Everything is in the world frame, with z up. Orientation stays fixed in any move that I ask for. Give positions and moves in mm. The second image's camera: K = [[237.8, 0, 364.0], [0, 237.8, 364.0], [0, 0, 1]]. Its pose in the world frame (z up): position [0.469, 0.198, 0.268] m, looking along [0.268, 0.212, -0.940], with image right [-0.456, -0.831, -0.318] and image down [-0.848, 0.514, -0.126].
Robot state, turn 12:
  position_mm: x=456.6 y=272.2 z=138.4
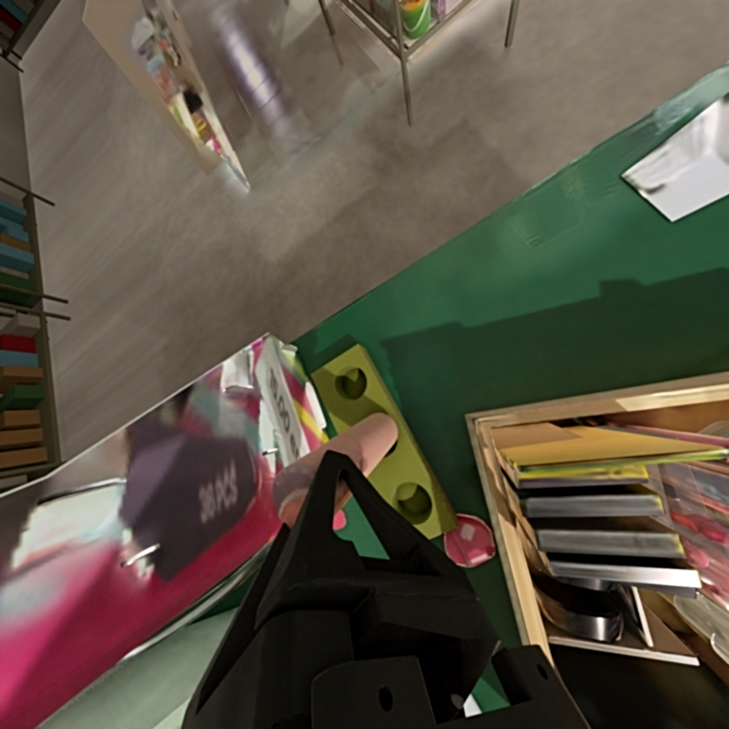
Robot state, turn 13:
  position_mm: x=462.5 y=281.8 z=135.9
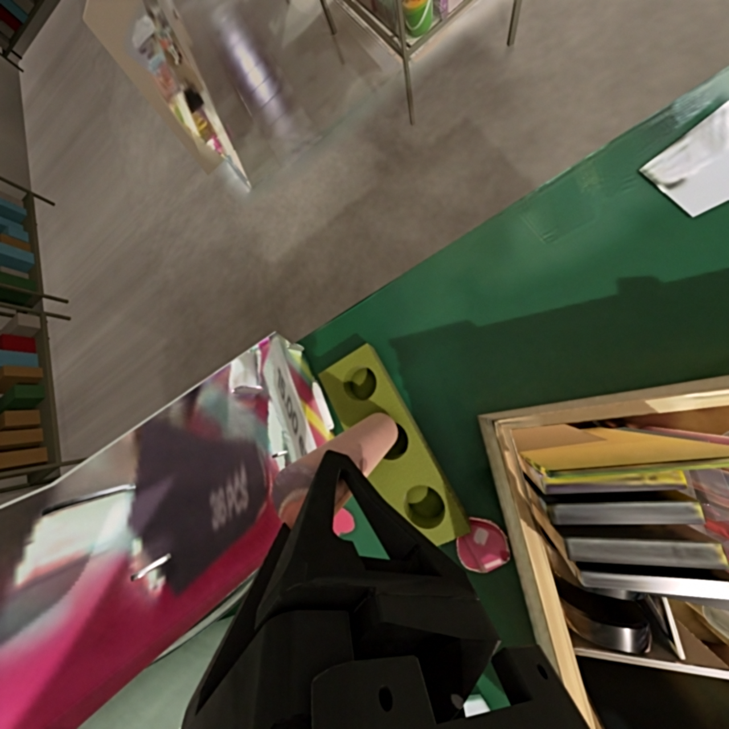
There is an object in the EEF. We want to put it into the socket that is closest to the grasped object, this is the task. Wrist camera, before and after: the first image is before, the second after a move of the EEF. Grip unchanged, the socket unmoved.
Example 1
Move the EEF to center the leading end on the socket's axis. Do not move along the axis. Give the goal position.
x=450.1 y=280.1 z=135.9
